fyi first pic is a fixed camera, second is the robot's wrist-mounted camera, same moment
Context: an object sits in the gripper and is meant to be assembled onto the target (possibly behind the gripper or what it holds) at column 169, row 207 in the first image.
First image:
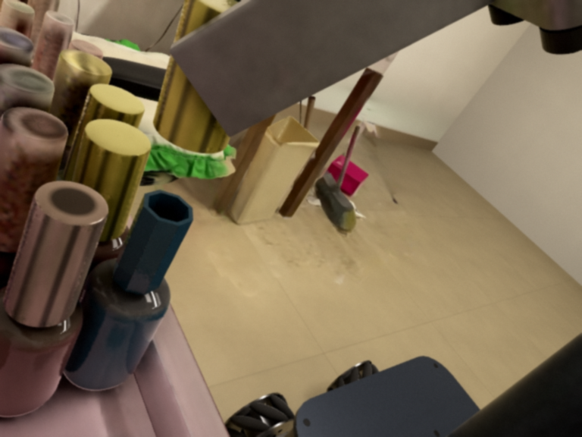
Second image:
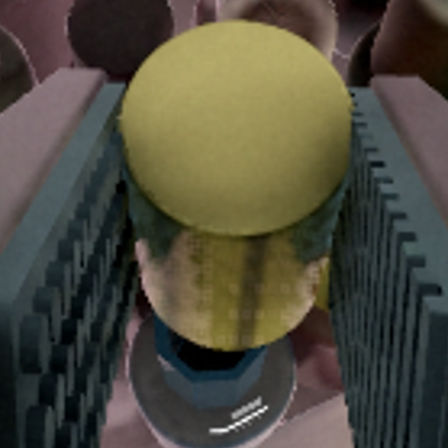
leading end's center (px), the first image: [191, 133]
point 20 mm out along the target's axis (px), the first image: [193, 154]
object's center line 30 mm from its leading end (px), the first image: [224, 27]
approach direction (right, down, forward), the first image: [-0.48, 0.73, 0.48]
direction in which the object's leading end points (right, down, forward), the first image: [-0.39, 0.77, 0.51]
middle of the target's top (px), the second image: [210, 325]
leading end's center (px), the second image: [231, 263]
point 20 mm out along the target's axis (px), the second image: [209, 294]
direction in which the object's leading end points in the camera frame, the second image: [-0.01, 0.26, 0.96]
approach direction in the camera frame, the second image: [0.00, 0.16, 0.99]
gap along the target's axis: 24 mm
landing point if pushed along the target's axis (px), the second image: [229, 305]
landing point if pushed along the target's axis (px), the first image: [161, 199]

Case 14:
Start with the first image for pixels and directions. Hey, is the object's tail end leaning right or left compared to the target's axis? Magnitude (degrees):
left, 6 degrees

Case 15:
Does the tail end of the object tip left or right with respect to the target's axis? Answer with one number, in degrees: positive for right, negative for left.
-6

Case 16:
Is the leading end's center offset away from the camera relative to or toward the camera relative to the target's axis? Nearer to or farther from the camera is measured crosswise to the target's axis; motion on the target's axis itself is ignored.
away

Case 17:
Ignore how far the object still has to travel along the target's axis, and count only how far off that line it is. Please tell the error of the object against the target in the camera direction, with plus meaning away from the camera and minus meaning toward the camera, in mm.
+2 mm

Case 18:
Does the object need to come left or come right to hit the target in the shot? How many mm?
Right, 3 mm

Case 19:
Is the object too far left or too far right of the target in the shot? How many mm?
Left, 3 mm
